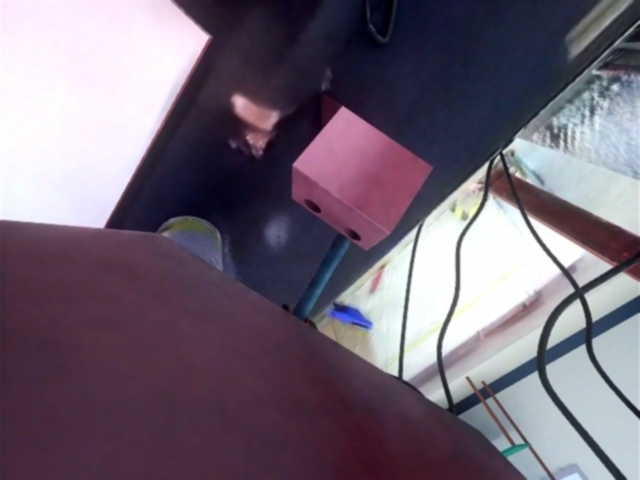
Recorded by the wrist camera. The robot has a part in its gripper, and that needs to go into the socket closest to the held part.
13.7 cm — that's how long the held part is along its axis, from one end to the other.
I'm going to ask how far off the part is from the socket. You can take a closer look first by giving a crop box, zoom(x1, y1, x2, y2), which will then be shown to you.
zoom(290, 220, 390, 320)
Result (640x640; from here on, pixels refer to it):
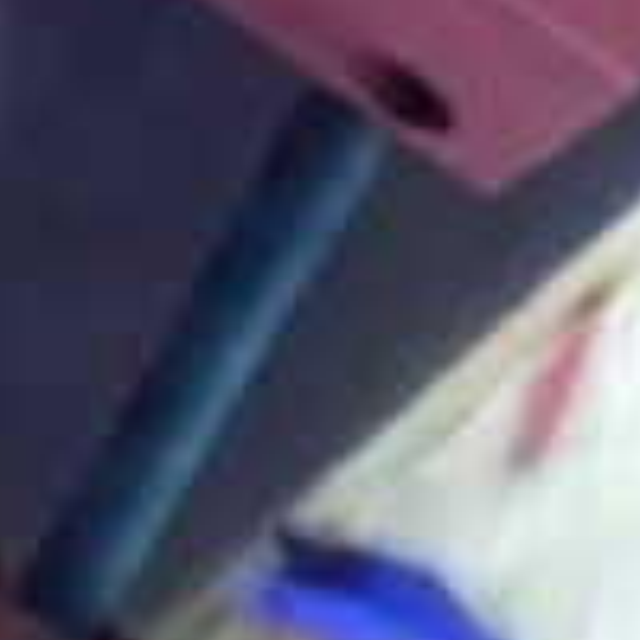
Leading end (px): [348, 112]
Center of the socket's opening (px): [396, 90]
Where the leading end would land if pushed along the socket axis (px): [374, 75]
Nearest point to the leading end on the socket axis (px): [370, 127]
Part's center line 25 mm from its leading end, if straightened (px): [221, 291]

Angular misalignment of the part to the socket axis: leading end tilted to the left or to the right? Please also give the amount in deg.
Left, 4°

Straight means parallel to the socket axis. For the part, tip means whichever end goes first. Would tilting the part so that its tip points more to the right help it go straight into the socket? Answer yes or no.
yes

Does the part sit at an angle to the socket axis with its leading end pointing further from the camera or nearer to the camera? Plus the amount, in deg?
Further, 5°

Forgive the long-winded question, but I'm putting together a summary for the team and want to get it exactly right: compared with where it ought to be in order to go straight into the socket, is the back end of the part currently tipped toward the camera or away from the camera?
Toward
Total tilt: 7°
